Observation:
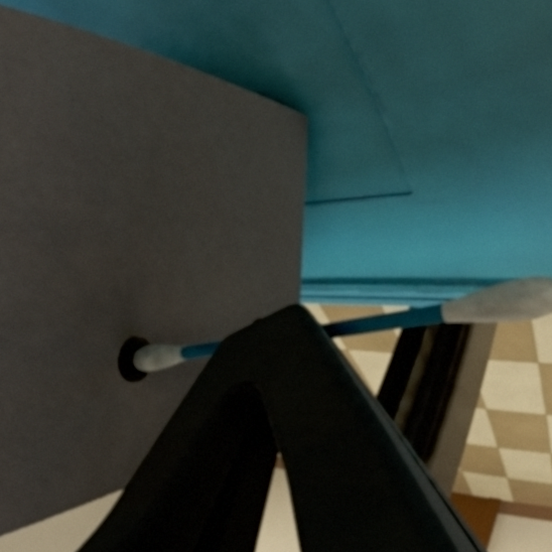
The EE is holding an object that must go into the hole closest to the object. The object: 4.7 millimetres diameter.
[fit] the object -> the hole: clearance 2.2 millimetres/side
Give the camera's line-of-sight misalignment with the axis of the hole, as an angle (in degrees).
42.8°
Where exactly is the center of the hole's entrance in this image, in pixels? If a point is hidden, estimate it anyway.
[136, 359]
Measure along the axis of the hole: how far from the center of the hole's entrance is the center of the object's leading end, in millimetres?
0.3 mm
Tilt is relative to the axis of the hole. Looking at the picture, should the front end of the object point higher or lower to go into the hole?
higher
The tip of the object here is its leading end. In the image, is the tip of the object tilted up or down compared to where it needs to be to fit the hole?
down
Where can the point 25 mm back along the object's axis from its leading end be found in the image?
[228, 346]
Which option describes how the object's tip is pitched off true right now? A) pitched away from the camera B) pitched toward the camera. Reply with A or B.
A
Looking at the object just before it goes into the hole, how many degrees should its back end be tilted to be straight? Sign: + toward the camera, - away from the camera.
-9.7°
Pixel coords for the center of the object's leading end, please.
[137, 360]
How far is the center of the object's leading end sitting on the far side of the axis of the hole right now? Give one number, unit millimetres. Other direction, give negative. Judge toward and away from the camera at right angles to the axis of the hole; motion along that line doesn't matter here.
0.2
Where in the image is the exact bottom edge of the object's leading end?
[136, 370]
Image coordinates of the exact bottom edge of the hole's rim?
[130, 383]
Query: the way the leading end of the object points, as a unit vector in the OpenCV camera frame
[-0.78, 0.15, 0.61]
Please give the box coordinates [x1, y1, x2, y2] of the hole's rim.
[117, 336, 153, 382]
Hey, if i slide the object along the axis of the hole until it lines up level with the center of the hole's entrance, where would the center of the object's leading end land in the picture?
[136, 359]
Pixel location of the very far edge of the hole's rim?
[152, 363]
